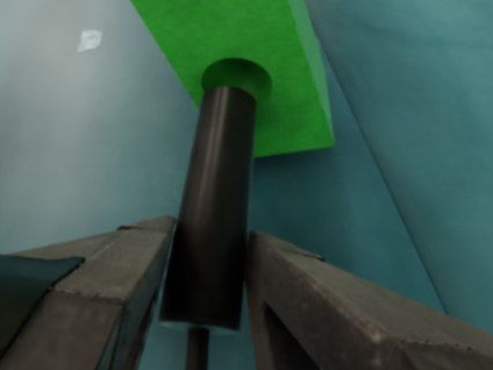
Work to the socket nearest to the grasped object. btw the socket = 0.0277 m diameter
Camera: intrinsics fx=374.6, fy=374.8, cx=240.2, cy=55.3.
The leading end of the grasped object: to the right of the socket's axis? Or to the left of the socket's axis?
Left
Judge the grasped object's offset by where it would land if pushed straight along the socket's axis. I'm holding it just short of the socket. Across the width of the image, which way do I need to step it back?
To the right.
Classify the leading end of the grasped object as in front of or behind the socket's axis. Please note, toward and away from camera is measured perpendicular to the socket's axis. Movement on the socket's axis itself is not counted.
Behind
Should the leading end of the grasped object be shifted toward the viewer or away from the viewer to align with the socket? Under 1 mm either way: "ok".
Toward
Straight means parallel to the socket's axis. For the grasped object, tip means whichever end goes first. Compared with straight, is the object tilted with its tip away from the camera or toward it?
It's tilted with its tip toward the camera.
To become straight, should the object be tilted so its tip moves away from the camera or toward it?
It should be tilted so its tip moves away from the camera.
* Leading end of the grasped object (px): (229, 102)
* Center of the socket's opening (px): (236, 85)
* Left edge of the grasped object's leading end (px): (201, 98)
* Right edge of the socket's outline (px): (272, 89)
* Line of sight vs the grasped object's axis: 55°
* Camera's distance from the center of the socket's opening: 14.5 cm
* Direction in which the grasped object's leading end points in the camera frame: [0.09, -0.74, 0.67]
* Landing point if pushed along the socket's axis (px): (230, 95)
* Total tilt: 8°
